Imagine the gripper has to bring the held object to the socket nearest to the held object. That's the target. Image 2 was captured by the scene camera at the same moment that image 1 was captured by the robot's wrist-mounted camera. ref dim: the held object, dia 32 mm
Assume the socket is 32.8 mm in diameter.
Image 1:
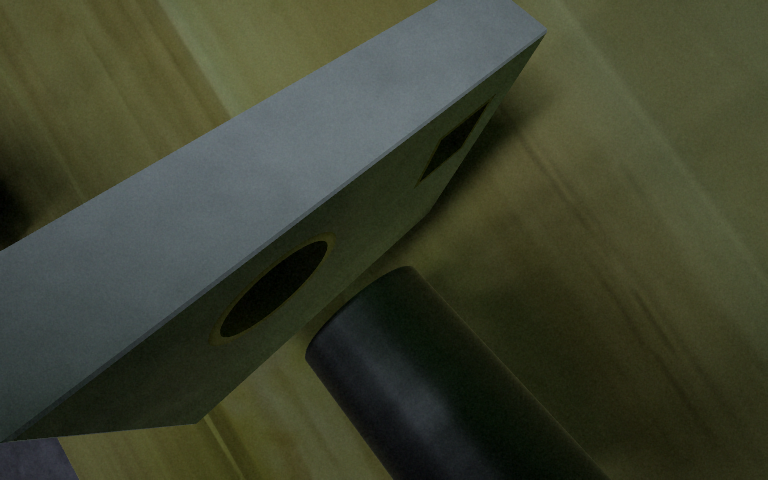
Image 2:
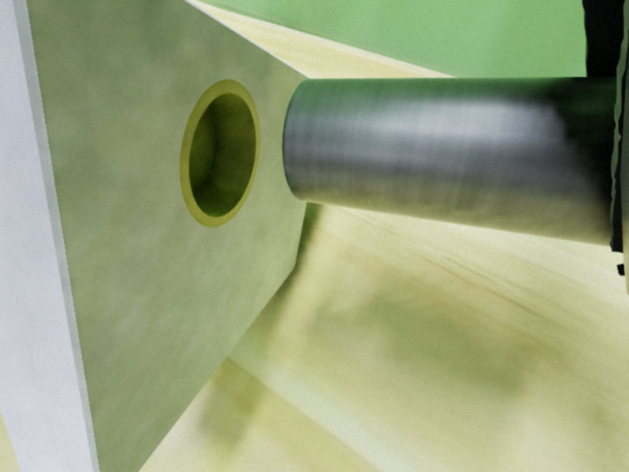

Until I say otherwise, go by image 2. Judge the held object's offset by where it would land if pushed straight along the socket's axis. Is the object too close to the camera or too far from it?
Too far
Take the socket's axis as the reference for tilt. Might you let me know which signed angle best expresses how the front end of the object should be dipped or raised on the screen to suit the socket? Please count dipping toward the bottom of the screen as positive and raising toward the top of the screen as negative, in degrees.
-7°
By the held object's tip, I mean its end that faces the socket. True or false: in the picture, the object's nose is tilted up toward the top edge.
False
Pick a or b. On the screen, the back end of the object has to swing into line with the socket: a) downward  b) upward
a
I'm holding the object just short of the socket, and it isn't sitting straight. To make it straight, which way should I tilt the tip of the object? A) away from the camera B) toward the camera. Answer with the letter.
B
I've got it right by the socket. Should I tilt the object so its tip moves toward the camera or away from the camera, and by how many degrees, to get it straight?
Tip toward the camera, 8°
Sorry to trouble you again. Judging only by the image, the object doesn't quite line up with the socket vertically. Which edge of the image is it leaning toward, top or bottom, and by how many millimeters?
Top, 8.9 mm
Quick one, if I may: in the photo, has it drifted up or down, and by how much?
Up, 8.9 mm
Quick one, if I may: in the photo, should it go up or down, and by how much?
Down, 8.9 mm
